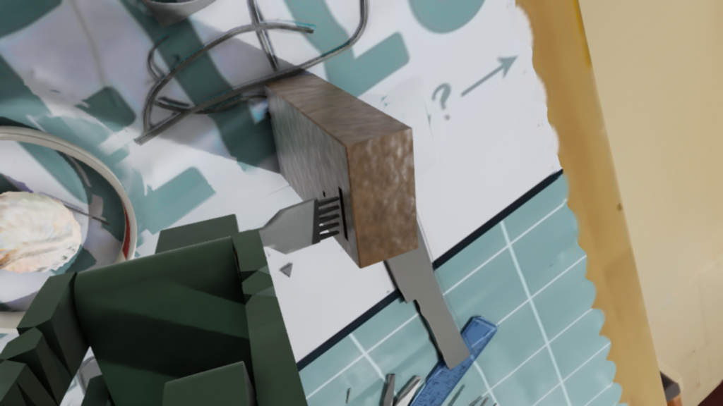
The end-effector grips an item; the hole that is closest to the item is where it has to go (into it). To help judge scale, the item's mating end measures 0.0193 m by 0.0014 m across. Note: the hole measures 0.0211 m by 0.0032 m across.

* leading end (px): (339, 214)
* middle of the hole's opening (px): (343, 214)
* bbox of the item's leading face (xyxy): [337, 195, 341, 233]
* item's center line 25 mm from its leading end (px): (271, 235)
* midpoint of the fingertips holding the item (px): (206, 256)
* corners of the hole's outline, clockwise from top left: (338, 185), (341, 189), (348, 242), (344, 237)
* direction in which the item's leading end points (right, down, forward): [0.90, -0.27, 0.35]
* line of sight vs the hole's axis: 72.9°

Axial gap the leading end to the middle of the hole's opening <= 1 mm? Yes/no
yes
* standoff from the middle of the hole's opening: 0.5 mm
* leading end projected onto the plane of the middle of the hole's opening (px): (340, 214)
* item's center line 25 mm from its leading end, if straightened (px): (271, 236)

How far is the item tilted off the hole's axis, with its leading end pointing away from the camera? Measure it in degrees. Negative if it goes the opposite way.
0.9

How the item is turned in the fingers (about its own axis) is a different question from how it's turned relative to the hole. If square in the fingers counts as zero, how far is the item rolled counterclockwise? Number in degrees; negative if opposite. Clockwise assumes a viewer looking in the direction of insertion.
-13.6

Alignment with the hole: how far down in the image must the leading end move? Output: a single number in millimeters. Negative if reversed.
0.3

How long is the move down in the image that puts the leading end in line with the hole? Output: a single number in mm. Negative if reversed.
0.3

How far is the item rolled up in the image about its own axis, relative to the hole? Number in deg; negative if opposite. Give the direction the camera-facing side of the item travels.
-8.5

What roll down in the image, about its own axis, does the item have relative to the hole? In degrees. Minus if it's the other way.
8.5

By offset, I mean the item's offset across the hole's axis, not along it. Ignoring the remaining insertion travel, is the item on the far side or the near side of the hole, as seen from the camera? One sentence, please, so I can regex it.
It is on the far side.
